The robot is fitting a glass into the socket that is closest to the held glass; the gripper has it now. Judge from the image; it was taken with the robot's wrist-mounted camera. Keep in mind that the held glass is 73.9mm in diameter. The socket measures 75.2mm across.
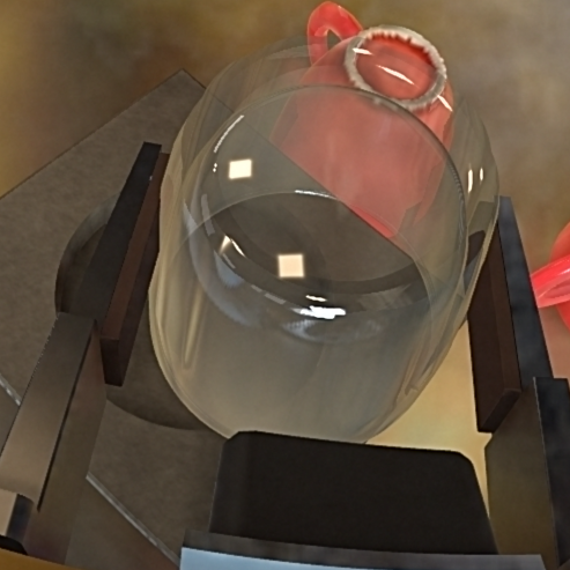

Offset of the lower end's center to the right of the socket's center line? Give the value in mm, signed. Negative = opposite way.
27
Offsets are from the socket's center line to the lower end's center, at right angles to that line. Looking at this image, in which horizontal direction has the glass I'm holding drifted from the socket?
To the right.
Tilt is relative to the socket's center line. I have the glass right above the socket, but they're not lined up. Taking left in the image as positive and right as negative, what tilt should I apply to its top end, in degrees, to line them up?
-2°
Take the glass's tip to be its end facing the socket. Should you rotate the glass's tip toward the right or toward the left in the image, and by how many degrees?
Toward the left, 2°
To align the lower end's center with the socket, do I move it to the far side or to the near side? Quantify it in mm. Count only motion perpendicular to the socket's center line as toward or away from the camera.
3 mm to the far side
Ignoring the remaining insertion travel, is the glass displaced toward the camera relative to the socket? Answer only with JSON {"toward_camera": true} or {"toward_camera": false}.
{"toward_camera": true}
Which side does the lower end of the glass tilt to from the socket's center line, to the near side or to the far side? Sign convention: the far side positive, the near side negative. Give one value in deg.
3
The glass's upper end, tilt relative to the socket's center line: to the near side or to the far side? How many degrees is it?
3° to the near side
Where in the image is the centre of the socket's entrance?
[195, 293]
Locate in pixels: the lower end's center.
[296, 314]
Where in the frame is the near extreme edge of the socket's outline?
[159, 425]
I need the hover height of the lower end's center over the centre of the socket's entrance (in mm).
10
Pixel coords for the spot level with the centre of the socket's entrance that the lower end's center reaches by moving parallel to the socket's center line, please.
[291, 327]
